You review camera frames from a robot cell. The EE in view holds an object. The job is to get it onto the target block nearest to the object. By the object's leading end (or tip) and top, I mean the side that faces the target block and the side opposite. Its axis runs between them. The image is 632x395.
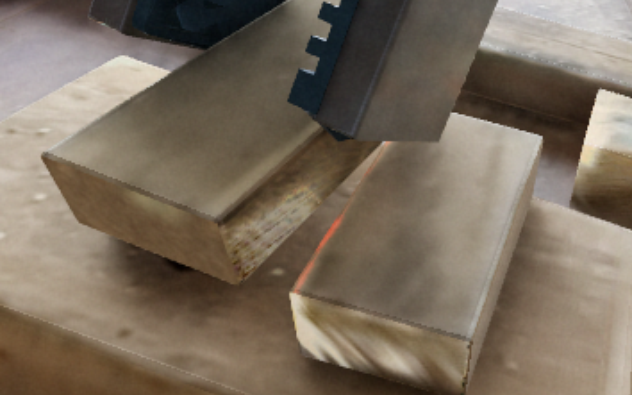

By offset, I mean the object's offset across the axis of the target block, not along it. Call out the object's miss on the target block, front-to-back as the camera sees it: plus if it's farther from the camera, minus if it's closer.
+9.8 mm
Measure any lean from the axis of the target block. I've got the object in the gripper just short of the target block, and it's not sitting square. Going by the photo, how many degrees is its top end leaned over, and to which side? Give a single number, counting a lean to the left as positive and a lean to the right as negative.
2°
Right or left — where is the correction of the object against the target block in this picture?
Right
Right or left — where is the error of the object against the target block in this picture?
Left
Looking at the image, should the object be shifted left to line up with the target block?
No
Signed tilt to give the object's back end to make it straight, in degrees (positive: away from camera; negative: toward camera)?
+4°
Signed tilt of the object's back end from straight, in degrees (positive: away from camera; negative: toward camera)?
-4°
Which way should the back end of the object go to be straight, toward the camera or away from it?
Away from the camera, by 4°.
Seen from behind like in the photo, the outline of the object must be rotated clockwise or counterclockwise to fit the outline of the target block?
counterclockwise
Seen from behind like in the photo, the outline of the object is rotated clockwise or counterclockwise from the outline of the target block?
clockwise
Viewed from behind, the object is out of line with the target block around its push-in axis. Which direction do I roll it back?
Counterclockwise
